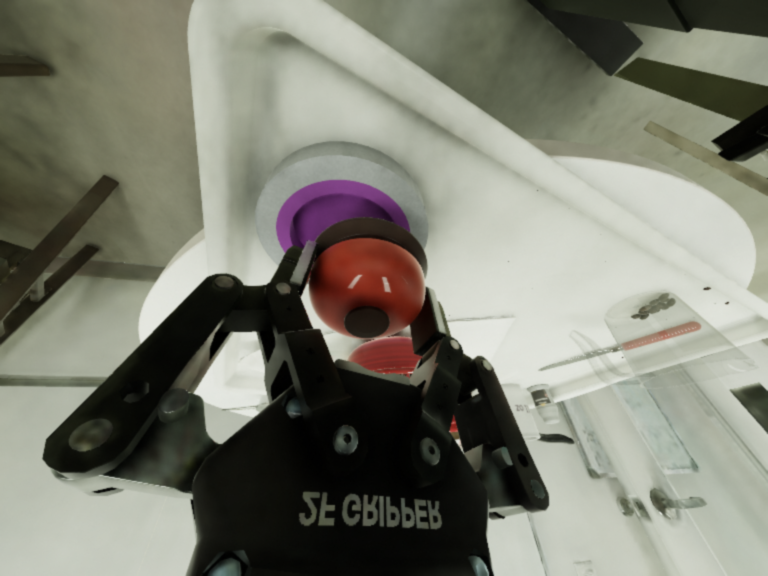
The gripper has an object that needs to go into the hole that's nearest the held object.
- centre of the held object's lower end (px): [368, 268]
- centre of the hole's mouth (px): [345, 241]
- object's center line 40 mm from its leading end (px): [364, 319]
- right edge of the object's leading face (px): [425, 272]
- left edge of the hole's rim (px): [290, 239]
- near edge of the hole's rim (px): [344, 193]
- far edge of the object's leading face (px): [365, 306]
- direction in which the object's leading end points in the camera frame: [0.00, -0.70, 0.72]
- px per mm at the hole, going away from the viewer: 1.1
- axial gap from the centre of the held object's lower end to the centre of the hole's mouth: 28.1 mm
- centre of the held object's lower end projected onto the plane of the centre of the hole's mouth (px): [368, 238]
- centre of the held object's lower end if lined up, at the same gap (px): [343, 271]
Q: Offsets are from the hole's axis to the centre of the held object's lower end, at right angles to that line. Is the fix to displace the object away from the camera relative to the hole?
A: Yes
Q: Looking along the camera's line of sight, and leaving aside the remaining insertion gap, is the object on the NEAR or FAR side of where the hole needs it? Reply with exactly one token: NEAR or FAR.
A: NEAR
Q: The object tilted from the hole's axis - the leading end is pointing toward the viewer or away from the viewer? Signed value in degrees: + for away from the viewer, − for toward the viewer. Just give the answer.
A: 7
